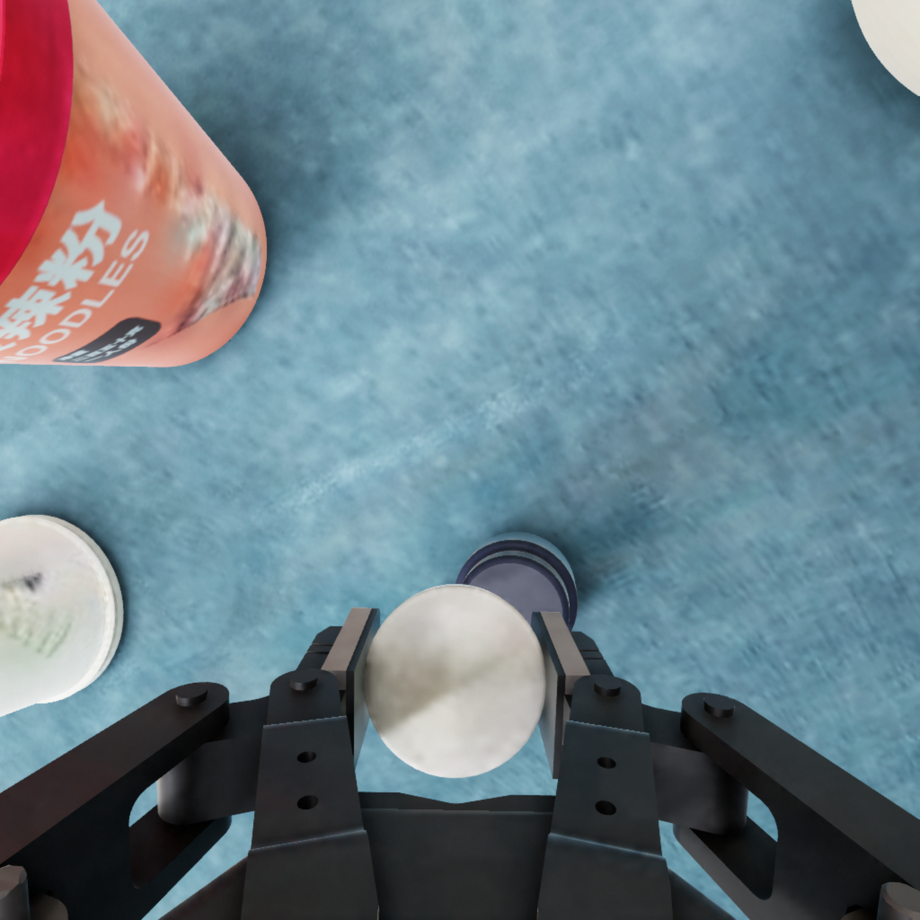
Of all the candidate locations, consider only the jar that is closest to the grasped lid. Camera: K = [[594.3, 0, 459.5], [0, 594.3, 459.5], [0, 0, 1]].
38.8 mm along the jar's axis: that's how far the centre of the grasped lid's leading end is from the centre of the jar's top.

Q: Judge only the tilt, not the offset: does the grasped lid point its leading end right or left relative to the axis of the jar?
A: left
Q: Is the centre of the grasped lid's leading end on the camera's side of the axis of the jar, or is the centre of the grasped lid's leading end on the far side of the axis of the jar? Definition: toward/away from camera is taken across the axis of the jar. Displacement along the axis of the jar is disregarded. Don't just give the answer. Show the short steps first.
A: Leading end at [455, 669], jar at [511, 613]
Gap along the axis ≈ 38.8 mm
Pushed straight on, it lands at [476, 620]
Its miss has a component of 19.0 px away from the camera
Scale that way ≈ 3.25 px/mm
Offset = 19.0 / 3.25 = 5.8 mm
Final answer: far side
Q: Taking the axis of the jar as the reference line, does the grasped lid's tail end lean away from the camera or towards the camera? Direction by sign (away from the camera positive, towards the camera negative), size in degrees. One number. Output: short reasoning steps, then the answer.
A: Leading end at [455, 669]
10 mm back along its center line: [455, 677]
If it were straight, that would be at [447, 687]
The difference has a component of 11.1 px towards the camera
At about 4.37 px/mm, that's 11.1 / 4.37 = 2.5 mm
Its tail end leans asin(2.5 / 10) = 14° that way, so its leading end points away from the camera
Final answer: -14
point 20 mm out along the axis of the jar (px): [505, 635]
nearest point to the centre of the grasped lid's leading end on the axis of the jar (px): [498, 661]
